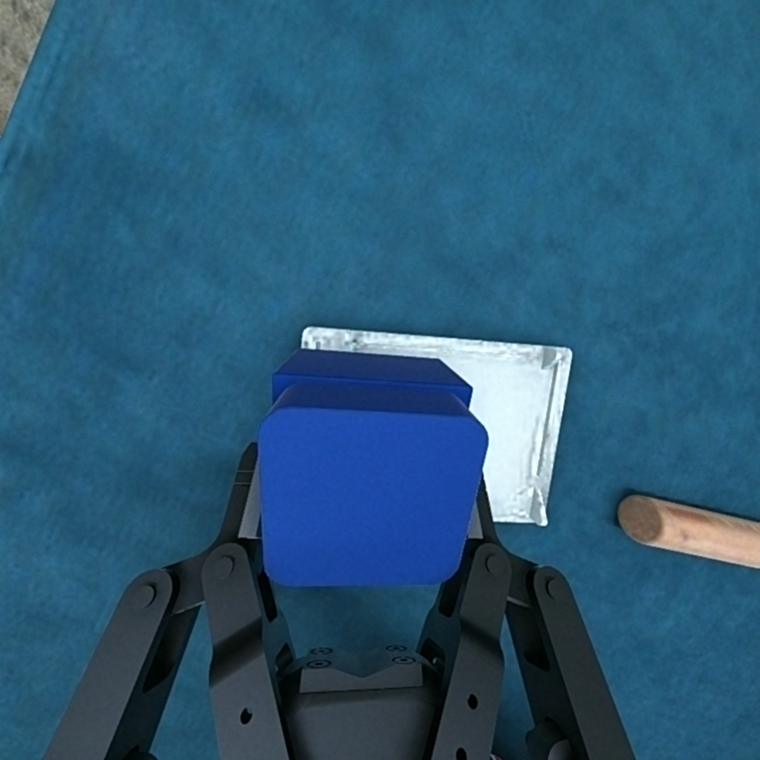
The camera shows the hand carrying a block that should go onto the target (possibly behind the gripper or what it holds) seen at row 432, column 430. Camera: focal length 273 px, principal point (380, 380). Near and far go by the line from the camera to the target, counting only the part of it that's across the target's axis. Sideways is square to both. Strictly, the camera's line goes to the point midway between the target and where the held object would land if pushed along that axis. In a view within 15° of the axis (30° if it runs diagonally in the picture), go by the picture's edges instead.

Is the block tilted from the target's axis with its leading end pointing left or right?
Right
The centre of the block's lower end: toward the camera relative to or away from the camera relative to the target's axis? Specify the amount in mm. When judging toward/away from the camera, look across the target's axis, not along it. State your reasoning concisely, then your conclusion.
Leading end at (365, 418), target at (430, 432)
Gap along the axis ≈ 12.0 mm
Pushed straight on, it lands at (364, 412)
Its miss has a component of 47.8 px toward the camera
Scale that way ≈ 1.82 px/mm
Offset = 47.8 / 1.82 = 26.3 mm
So: Toward, 26.3 mm
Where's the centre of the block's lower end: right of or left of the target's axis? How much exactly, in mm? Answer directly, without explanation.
Left, 25.9 mm
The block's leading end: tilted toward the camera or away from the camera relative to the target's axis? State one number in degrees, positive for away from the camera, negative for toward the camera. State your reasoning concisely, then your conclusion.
Leading end at (365, 418)
50 mm back along its center line: (369, 491)
If it were straight, that would be at (369, 463)
The difference has a component of 26.6 px away from the camera
At about 3.15 px/mm, that's 26.6 / 3.15 = 8.4 mm
Its tail end leans asin(8.4 / 50) = 10° that way, so its leading end points toward the camera
So: -10
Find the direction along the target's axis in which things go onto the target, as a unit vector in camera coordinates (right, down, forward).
[-0.08, -0.13, 0.99]
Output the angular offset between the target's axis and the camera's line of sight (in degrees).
23 deg
